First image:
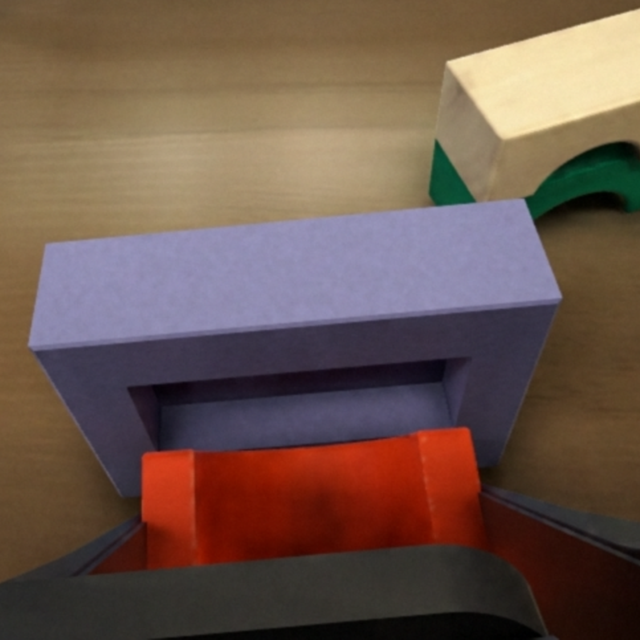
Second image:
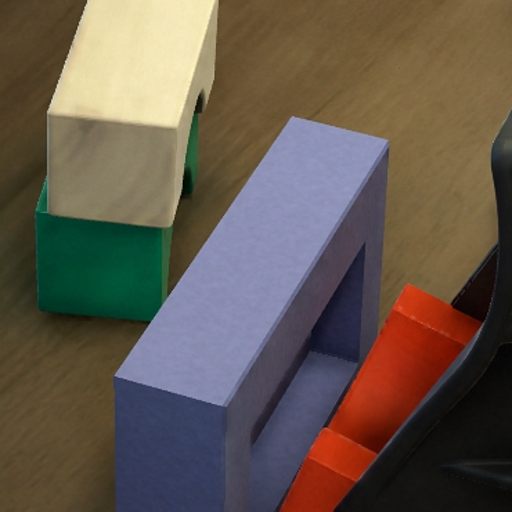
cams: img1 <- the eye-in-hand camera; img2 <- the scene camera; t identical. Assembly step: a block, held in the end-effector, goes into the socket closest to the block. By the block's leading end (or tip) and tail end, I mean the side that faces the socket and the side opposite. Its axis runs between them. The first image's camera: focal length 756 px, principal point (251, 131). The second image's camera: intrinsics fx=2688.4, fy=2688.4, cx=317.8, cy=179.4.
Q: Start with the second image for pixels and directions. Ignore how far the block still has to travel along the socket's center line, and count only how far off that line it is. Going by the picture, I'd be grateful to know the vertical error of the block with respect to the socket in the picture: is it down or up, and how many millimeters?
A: Down, 2 mm

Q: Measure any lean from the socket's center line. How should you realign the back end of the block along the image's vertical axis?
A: Tilt it up

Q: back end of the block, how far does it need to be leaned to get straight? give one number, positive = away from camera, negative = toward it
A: -11°

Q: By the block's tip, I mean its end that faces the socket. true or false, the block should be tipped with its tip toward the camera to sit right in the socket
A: false

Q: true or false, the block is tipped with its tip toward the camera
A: true

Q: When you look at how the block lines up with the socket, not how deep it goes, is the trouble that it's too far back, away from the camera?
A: Yes

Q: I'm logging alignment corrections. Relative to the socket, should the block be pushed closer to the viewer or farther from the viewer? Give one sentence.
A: It should be pushed closer to the viewer.
